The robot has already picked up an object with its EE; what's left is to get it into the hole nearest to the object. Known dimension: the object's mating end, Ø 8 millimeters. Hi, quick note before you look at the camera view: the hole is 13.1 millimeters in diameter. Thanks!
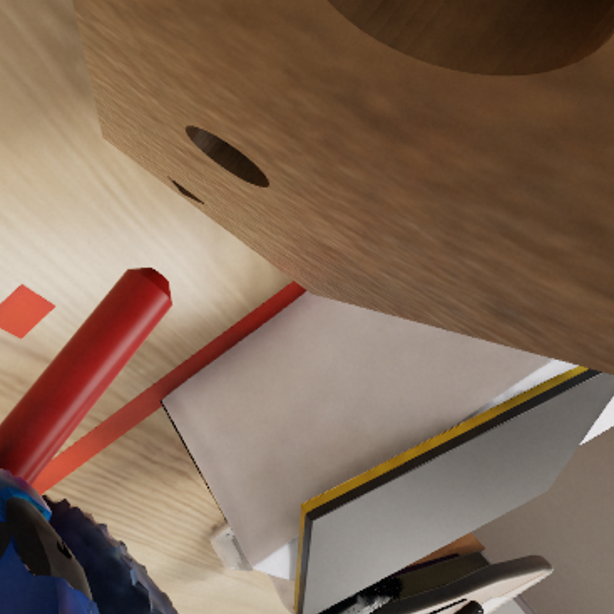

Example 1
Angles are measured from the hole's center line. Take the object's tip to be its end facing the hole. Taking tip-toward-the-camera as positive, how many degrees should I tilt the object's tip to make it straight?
14 degrees
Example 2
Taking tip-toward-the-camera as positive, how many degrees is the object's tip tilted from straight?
-14 degrees
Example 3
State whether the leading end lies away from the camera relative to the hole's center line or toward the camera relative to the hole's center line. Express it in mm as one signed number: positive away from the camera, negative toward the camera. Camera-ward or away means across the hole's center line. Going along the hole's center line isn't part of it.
6.0
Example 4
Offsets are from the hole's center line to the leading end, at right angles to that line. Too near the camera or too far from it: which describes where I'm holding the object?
Too far from it.
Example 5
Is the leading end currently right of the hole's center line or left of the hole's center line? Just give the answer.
Right
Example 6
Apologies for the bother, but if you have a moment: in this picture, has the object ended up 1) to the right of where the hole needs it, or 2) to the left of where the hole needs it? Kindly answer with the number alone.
1
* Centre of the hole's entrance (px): (226,156)
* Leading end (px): (158,275)
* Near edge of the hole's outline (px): (232,146)
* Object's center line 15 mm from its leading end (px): (91,359)
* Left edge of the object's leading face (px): (140,260)
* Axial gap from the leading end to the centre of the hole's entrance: 17.9 mm
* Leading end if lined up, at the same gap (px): (142,263)
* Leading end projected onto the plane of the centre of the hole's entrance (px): (236,176)
